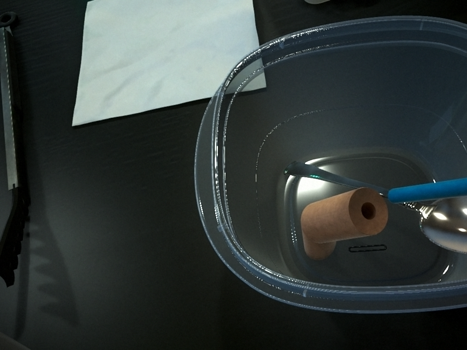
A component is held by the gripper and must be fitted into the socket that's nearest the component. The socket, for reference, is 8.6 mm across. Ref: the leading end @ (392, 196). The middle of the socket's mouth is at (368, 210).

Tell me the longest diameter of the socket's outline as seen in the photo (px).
18
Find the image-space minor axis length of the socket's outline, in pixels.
14
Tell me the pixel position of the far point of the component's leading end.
(398, 195)
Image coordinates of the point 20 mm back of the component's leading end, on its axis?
(425, 192)
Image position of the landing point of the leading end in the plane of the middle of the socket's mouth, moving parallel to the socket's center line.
(381, 199)
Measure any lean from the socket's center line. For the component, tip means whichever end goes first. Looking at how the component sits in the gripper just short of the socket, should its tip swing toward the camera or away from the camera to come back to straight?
Its tip should swing 2° away from the camera.
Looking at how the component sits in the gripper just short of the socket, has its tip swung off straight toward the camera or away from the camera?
Its tip has swung 2° toward the camera.
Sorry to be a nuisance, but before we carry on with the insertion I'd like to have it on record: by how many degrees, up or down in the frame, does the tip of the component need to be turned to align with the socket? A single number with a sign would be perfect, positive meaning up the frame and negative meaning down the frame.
-5°
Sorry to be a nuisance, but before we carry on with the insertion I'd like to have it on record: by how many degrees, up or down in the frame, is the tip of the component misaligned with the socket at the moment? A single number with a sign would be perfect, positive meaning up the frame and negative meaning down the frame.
+5°
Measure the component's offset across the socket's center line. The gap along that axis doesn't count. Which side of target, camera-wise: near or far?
Far.
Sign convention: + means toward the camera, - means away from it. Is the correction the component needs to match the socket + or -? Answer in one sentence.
The correction is +.
